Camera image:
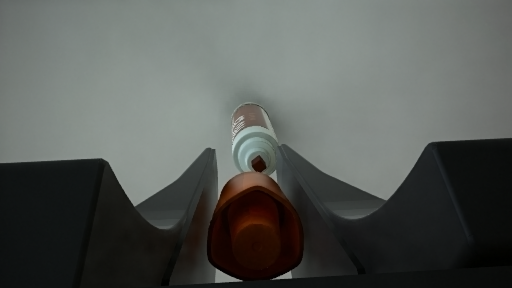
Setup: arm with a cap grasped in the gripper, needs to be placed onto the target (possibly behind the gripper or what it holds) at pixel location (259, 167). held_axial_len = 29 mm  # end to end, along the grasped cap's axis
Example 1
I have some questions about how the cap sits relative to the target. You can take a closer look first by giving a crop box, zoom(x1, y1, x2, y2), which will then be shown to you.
zoom(180, 130, 310, 260)
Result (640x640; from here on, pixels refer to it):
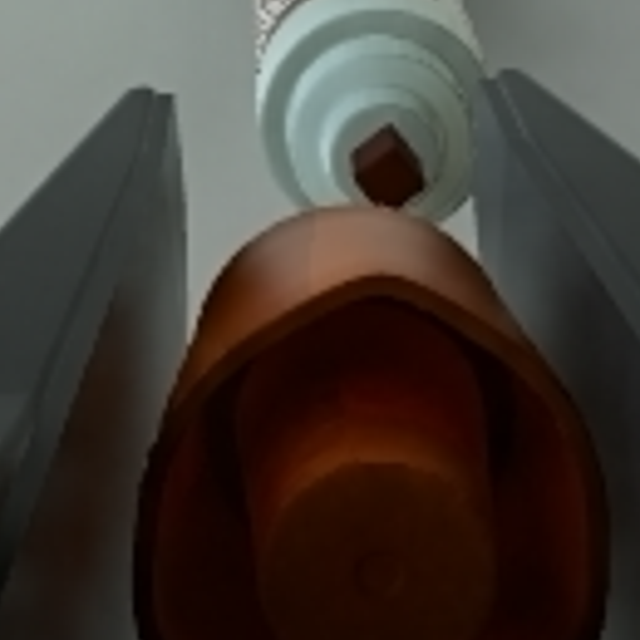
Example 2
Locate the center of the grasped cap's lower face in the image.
[351, 357]
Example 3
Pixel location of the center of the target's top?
[390, 183]
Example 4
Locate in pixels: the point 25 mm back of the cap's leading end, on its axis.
[372, 540]
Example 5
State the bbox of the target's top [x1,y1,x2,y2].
[350, 143, 430, 222]
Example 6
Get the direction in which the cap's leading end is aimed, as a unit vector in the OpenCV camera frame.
[-0.04, -0.18, 0.98]
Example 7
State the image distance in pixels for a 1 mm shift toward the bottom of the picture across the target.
15.2
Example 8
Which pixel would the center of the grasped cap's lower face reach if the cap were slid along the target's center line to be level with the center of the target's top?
[331, 162]
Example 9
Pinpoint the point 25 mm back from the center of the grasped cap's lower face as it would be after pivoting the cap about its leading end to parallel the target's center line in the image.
[371, 540]
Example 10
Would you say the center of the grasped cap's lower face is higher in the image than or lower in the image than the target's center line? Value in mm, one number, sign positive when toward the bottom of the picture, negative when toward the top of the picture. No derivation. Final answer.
-1.4
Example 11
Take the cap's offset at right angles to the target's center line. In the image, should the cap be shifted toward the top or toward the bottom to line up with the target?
Toward the bottom
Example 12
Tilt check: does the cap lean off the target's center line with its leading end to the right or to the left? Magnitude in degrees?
0°
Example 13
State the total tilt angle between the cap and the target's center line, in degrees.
0°
